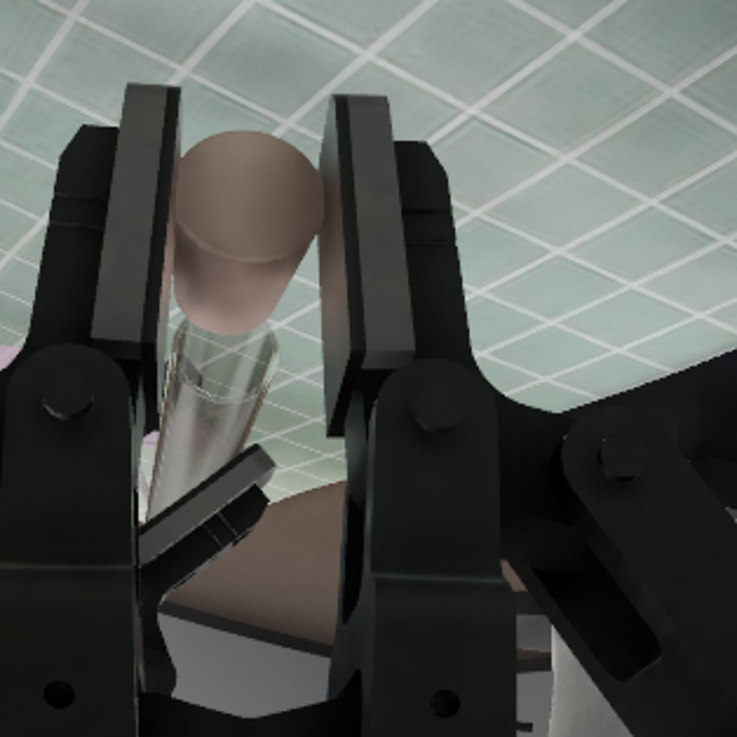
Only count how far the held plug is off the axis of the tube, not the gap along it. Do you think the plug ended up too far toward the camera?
Yes
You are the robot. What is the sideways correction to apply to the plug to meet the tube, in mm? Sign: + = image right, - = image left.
+2.5 mm
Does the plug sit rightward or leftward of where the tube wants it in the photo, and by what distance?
Leftward, 2.5 mm
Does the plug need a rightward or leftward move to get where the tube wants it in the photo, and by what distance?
Rightward, 2.5 mm
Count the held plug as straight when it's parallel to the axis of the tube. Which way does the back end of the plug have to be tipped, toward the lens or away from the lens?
Toward the lens
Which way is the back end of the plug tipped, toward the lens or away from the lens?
Away from the lens
